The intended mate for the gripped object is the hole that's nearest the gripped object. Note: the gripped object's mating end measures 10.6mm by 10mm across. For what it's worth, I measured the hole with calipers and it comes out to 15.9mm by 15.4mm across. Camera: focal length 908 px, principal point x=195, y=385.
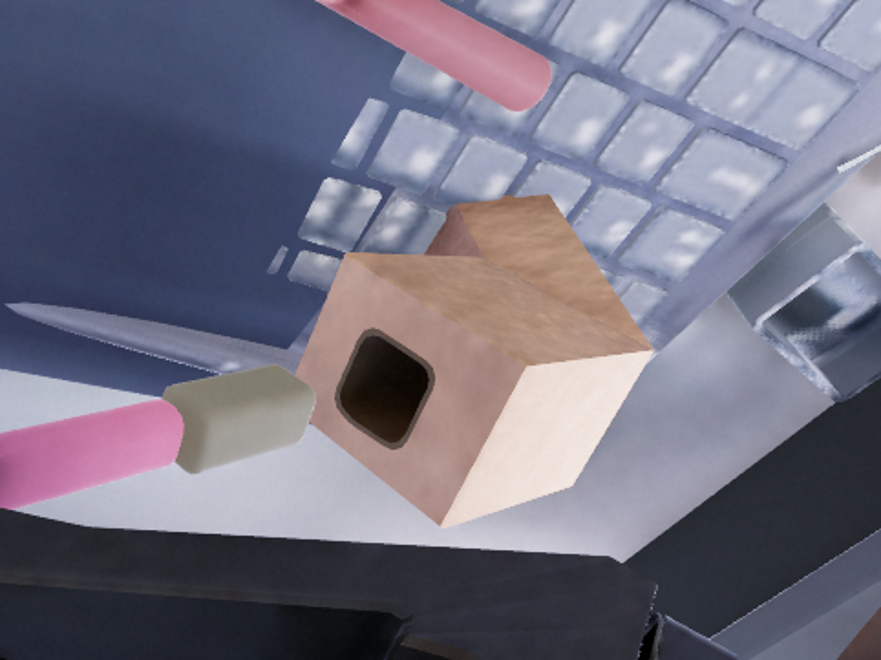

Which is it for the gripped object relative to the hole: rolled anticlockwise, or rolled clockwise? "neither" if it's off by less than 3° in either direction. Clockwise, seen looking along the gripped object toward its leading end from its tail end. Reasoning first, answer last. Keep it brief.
Across its leading end, its midline runs from x=278, y=431 to x=298, y=374
Matched to the hole, that would run from x=277, y=430 to x=298, y=374
So it's rolled about 1° anticlockwise
Final answer: neither
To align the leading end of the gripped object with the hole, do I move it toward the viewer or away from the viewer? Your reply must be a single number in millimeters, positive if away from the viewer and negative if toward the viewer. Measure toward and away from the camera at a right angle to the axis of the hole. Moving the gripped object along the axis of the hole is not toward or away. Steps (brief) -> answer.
Leading end at x=288, y=403, hole at x=381, y=389
Gap along the axis ≈ 28.4 mm
Pushed straight in, it lands at x=397, y=388
Its miss has a component of 15.7 px toward the viewer
Scale that way ≈ 4.81 px/mm
Offset = 15.7 / 4.81 = 3.3 mm
Final answer: +3.3
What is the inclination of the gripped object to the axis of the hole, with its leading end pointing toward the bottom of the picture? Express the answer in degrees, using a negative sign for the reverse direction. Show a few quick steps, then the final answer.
Leading end at x=288, y=403
30 mm back along its center line: x=135, y=443
If it were straight, that would be at x=132, y=424
The difference has a component of 18.9 px toward the bottom of the picture
At about 7.81 px/mm, that's 18.9 / 7.81 = 2.4 mm
Its tail end leans asin(2.4 / 30) = 5° that way, so its leading end points toward the top of the picture
Final answer: -5
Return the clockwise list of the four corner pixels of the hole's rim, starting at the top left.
x=367, y=328, x=434, y=373, x=396, y=452, x=334, y=404
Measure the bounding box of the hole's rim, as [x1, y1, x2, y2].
[334, 328, 434, 452]
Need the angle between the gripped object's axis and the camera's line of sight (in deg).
42
